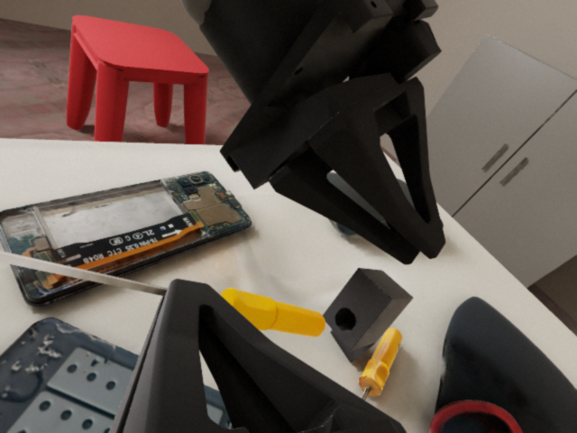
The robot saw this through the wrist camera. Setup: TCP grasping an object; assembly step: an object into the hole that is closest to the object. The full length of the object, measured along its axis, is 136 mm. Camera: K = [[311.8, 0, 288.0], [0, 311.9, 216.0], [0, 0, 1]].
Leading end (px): (318, 325)
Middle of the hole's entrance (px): (345, 319)
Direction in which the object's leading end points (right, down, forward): [0.74, 0.35, 0.57]
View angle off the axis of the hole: 29 deg
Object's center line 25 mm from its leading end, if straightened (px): (284, 330)
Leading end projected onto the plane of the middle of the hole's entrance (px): (349, 319)
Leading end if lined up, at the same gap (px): (313, 324)
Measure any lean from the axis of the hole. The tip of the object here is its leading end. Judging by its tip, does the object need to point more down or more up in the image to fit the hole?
up
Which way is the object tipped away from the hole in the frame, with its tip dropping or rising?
dropping
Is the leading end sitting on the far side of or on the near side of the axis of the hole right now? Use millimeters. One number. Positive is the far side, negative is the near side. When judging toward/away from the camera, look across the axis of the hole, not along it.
-2.8
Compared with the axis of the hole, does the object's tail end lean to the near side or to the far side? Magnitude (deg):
8 deg to the far side
